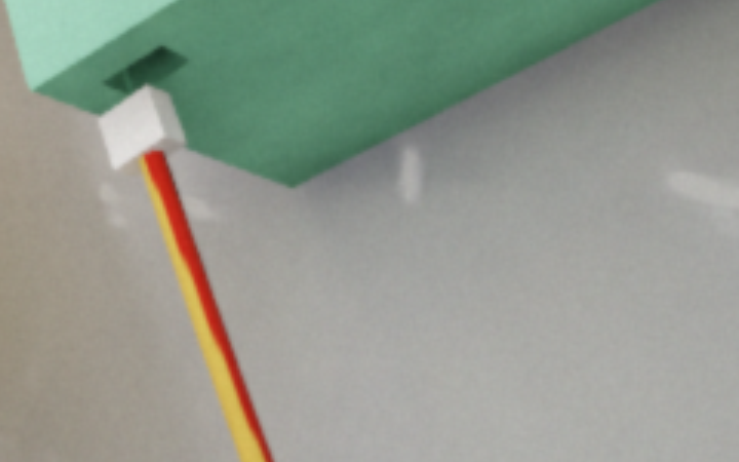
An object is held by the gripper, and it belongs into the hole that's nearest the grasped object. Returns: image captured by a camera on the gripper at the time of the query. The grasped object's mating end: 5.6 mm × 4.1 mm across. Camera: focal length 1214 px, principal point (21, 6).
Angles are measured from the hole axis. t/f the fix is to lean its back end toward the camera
false
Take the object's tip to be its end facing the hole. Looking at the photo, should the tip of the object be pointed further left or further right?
It should be pointed further left.
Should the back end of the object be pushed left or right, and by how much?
Right, 2°
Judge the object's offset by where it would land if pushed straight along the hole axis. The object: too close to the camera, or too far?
Too far
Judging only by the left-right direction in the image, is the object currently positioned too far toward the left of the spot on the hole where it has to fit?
Yes
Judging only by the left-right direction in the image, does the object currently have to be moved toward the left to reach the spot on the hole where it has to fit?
No
